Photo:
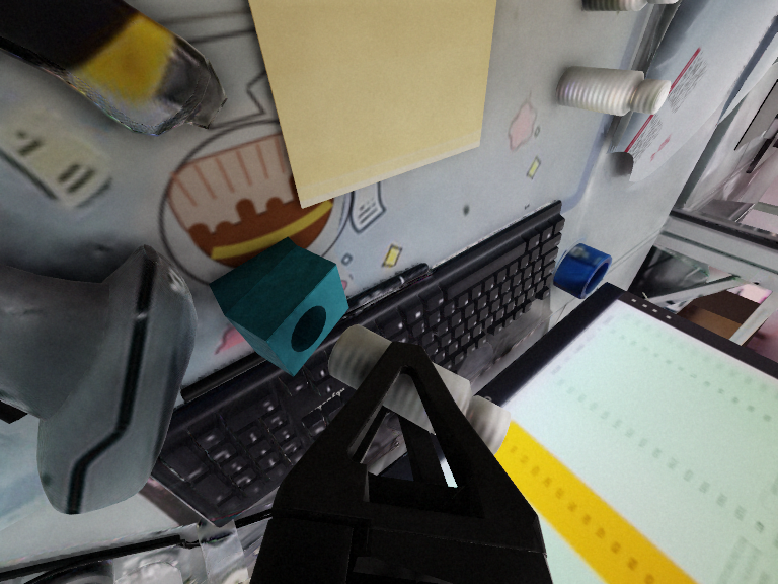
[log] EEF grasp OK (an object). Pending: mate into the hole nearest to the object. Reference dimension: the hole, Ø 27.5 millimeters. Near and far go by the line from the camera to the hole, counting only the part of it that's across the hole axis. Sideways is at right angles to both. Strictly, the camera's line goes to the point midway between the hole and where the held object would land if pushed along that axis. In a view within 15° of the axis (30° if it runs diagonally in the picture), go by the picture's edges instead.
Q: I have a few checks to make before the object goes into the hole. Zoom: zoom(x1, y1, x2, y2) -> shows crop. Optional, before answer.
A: zoom(190, 160, 600, 570)
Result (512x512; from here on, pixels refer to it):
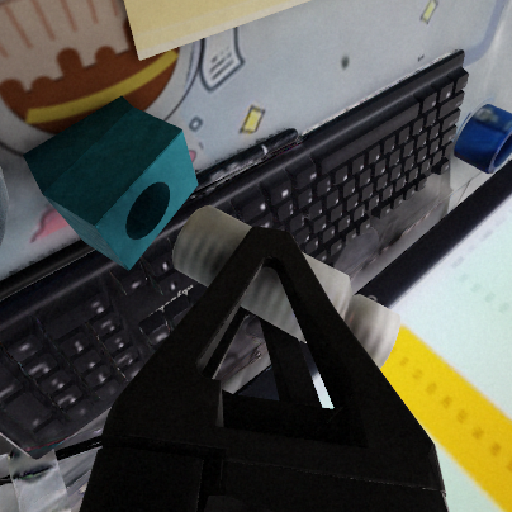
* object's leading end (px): (189, 234)
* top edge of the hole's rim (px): (166, 183)
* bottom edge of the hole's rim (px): (131, 239)
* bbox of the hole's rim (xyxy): [125, 181, 169, 239]
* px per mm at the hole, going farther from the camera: 1.2
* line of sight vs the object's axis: 73 degrees
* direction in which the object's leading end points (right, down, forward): [-0.88, -0.41, 0.25]
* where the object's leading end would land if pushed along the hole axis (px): (135, 204)
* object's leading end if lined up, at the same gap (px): (200, 239)

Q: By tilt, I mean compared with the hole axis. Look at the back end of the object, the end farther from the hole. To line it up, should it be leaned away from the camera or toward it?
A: Toward it

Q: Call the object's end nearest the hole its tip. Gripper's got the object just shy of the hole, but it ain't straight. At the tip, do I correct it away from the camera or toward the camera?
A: Away

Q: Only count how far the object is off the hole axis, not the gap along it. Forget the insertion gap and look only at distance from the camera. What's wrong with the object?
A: Too close to the camera.

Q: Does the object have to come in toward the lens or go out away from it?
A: out
